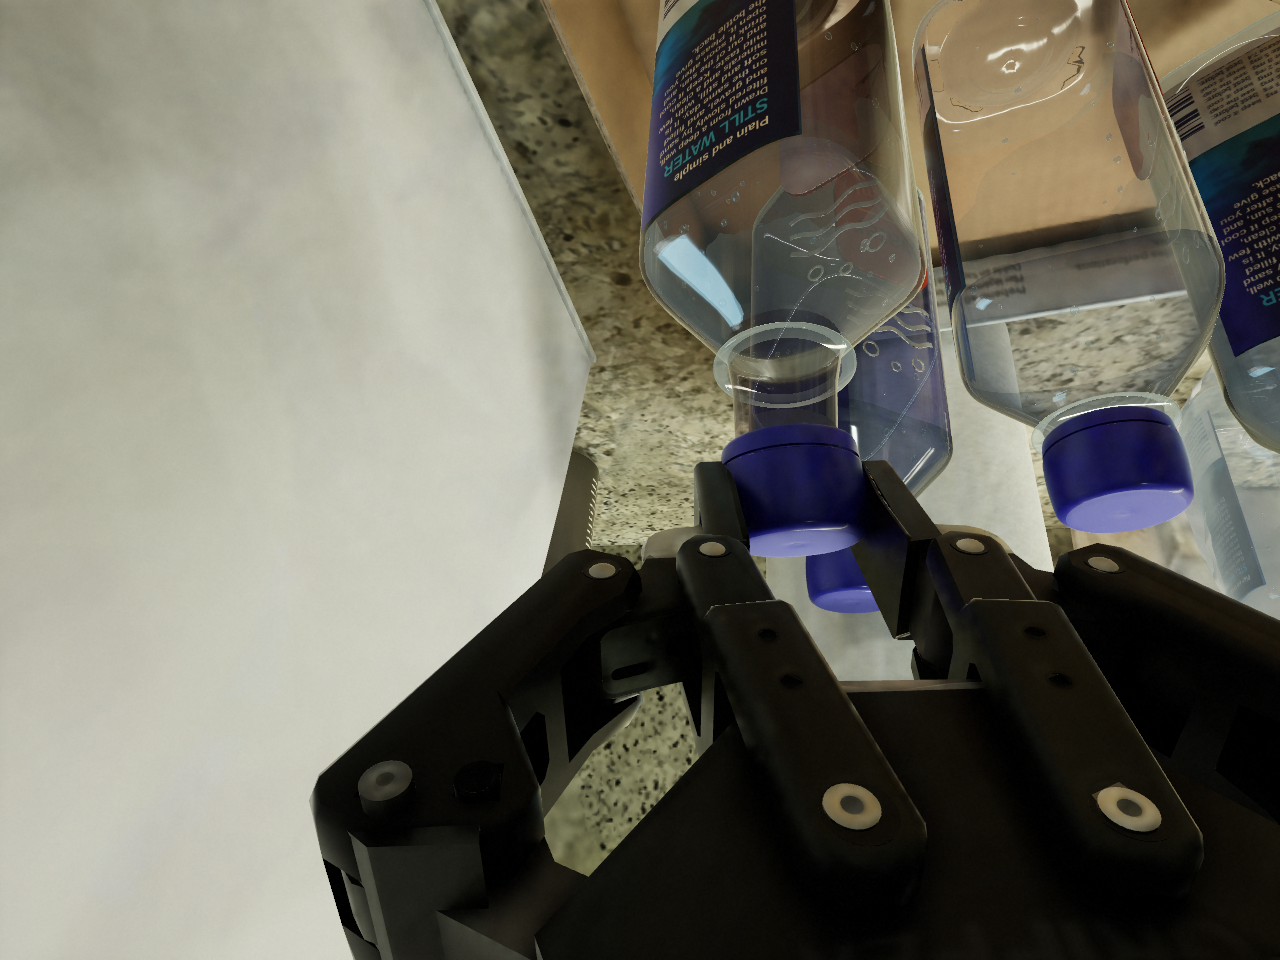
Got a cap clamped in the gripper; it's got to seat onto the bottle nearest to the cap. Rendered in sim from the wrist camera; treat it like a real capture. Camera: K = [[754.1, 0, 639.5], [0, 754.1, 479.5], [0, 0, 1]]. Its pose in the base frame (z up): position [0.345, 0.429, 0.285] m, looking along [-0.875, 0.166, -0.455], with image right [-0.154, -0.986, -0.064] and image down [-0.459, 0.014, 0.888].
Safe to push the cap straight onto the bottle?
Not yet. Tilt the cap's rear end 3° to the left and 10° toward the viewer, pivoting on its leading end. Shift the cap 2.7 mm away from the viewer. Then push it straight on.

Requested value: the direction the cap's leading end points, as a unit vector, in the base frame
[0.17, 0.06, -0.98]

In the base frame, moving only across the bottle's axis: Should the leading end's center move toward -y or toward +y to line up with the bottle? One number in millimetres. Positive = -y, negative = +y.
-0.2

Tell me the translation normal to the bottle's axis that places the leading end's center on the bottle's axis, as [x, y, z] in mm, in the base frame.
[-2.7, 0.2, 0.0]

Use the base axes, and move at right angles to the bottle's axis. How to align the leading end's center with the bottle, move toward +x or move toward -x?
-x
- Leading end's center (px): x=787, y=447
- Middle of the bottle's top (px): x=785, y=436
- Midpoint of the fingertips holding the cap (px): x=787, y=499
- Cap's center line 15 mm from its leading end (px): x=793, y=513
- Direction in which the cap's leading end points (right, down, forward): [-0.02, -0.95, 0.31]
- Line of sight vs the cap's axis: 70°
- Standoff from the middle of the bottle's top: 4.5 mm
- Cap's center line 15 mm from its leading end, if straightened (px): x=789, y=509
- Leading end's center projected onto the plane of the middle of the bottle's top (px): x=786, y=429
